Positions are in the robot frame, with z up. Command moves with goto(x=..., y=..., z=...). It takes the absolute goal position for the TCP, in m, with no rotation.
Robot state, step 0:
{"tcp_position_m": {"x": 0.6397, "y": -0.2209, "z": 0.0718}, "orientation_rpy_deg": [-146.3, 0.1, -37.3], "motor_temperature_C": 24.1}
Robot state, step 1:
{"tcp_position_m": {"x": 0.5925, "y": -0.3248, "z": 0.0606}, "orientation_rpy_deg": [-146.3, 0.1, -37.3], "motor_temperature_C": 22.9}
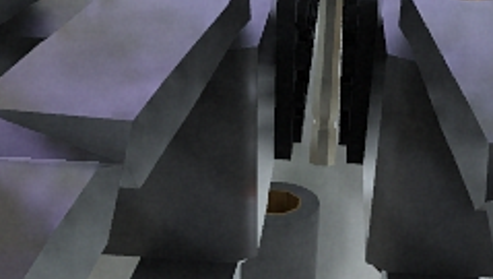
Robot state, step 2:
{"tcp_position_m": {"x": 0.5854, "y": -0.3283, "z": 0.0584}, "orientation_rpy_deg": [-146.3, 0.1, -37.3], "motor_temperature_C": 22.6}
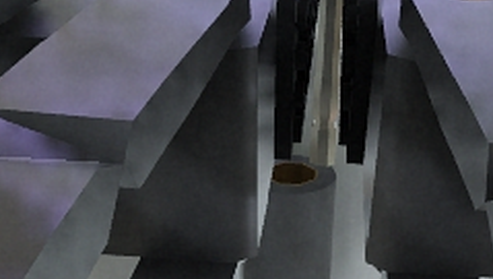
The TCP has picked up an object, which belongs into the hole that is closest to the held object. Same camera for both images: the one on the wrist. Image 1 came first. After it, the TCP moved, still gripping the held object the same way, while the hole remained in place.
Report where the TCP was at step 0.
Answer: {"x": 0.6397, "y": -0.2209, "z": 0.0718}
